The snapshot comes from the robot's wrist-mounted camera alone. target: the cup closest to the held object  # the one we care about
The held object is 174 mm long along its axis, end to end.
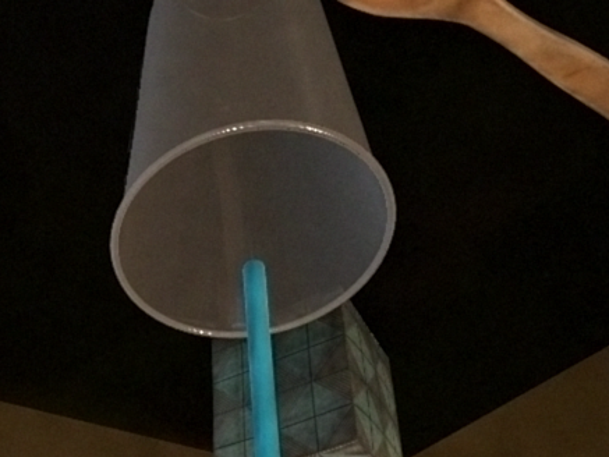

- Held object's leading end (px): (253, 266)
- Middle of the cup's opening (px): (249, 251)
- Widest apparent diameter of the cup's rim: 275 px
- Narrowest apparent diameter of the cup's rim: 198 px
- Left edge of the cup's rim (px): (120, 270)
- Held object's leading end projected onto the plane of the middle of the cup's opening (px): (249, 215)
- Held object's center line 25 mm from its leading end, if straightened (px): (258, 330)
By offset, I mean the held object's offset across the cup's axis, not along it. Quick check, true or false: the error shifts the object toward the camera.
True
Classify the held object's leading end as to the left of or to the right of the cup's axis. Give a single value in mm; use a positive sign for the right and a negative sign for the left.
0.9
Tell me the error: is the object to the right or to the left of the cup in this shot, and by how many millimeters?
To the right, 0.9 millimeters
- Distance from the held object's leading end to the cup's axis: 15.9 mm
